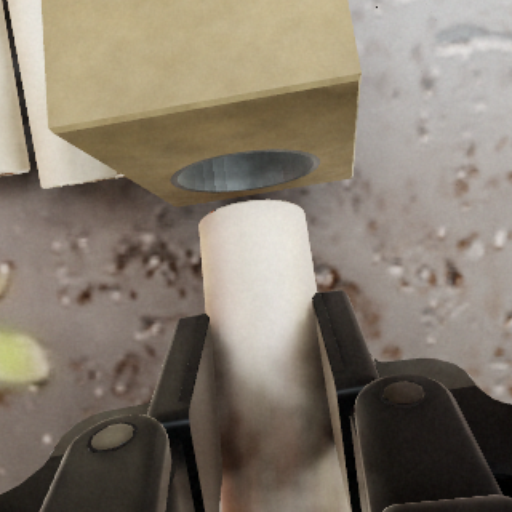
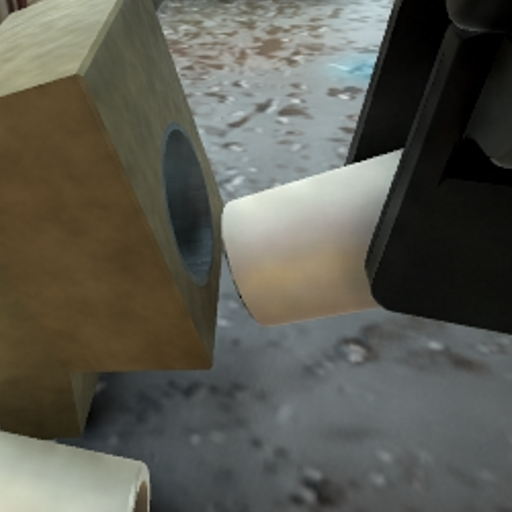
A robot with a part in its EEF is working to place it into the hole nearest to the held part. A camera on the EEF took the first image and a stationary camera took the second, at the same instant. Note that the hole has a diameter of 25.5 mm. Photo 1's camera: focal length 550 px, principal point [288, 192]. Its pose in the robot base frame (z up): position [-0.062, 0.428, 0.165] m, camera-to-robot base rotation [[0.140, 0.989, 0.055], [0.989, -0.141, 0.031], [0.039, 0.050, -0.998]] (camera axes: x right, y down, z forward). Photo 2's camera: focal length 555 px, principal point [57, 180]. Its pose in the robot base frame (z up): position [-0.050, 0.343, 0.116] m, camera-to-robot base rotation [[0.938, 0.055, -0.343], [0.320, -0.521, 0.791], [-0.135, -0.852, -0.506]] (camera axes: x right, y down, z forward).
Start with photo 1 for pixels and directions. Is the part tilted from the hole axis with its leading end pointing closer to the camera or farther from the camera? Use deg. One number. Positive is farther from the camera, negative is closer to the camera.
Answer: 9

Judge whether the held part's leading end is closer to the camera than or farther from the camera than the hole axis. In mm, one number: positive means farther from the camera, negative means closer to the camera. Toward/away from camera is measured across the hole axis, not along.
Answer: 13.6

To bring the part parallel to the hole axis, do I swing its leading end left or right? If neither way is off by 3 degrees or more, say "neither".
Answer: neither
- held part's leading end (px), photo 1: [252, 219]
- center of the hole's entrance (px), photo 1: [246, 173]
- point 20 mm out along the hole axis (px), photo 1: [260, 279]
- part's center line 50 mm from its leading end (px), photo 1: [283, 485]
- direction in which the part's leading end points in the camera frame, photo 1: [-0.14, -0.92, 0.37]
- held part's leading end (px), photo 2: [247, 262]
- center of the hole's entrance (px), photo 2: [190, 202]
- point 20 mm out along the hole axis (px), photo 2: [316, 182]
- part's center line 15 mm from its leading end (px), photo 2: [338, 241]
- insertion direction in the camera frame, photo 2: [-0.87, 0.18, 0.47]
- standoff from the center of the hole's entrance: 6.3 mm
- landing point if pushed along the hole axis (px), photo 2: [211, 266]
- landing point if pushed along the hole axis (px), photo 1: [248, 190]

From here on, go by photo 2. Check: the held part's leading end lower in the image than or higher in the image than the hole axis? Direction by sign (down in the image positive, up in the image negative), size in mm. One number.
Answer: 11.5

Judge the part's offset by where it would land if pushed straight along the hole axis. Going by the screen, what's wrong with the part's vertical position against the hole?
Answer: It's low
